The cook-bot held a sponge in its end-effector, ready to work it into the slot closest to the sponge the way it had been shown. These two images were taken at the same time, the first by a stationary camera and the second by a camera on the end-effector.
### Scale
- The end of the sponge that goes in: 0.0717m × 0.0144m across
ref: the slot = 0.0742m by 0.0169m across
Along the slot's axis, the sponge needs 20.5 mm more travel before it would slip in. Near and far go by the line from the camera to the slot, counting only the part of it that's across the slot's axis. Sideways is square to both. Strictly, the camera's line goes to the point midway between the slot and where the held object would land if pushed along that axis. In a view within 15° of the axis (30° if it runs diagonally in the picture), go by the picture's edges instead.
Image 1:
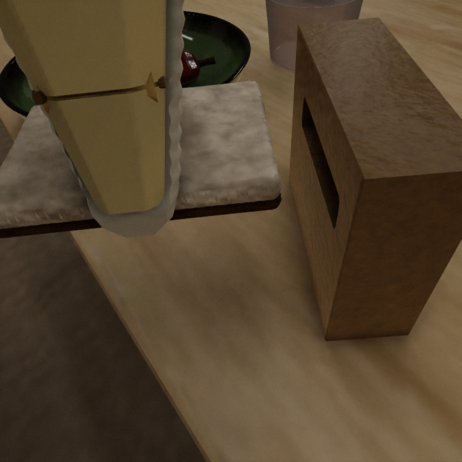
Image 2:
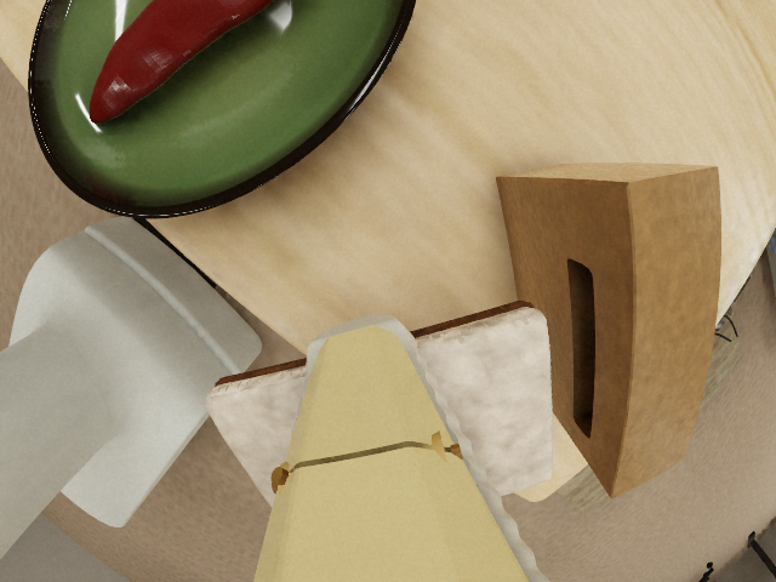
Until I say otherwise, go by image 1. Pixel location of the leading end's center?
(270, 136)
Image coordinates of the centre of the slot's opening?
(317, 155)
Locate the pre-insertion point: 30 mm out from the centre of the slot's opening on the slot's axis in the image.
(248, 161)
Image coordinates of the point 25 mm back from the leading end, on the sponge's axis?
(209, 143)
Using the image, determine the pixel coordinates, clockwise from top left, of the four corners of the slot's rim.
(303, 93), (340, 199), (334, 232), (301, 124)
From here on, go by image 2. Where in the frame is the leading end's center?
(549, 399)
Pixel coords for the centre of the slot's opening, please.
(583, 358)
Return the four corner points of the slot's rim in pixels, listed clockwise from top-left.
(566, 256), (592, 268), (590, 443), (572, 419)
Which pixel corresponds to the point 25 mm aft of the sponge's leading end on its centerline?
(477, 422)
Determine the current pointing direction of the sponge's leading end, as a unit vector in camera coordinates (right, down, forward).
[0.96, -0.27, -0.06]
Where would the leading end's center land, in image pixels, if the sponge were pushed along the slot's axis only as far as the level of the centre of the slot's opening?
(601, 379)
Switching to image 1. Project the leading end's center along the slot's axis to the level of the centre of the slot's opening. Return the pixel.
(321, 132)
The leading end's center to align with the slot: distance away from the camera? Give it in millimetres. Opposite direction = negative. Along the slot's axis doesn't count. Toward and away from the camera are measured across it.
+9.1
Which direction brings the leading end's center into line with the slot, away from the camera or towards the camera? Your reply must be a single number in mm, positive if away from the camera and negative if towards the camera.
+9.1
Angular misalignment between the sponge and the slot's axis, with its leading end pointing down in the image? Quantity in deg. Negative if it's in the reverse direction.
-1
